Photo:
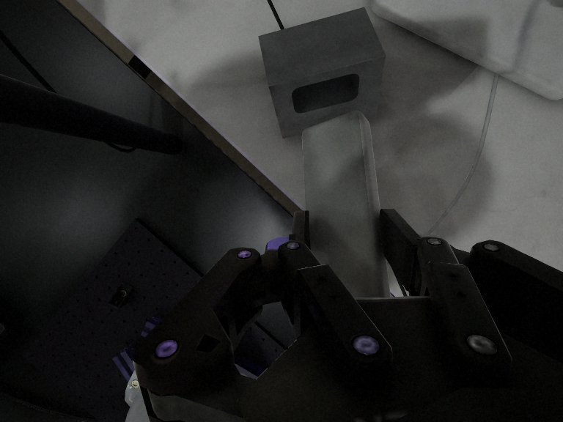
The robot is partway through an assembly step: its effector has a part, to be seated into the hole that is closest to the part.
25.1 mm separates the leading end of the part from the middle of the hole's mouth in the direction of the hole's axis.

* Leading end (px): (334, 124)
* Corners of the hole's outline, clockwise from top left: (290, 89), (360, 71), (357, 99), (295, 114)
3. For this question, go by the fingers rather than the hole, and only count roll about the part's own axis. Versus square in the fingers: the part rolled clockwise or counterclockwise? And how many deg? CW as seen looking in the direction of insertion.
Counterclockwise, 33.3°
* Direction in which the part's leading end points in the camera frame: [-0.03, -0.96, 0.28]
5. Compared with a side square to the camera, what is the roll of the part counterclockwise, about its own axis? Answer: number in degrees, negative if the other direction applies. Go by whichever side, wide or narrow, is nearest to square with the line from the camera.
22.9
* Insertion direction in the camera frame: [-0.17, -0.89, 0.42]
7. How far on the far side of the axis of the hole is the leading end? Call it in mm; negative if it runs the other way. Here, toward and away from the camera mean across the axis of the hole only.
-0.4
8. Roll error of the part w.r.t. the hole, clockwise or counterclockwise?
Counterclockwise
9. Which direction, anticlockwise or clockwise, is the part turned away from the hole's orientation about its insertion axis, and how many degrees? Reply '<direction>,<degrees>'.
anticlockwise,25.9
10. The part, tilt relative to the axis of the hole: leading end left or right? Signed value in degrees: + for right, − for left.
10.4
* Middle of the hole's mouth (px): (325, 94)
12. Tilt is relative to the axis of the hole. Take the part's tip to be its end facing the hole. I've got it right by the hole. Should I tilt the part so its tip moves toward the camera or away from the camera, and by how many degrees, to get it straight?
Tip away from the camera, 5.3°
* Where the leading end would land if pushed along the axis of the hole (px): (325, 94)
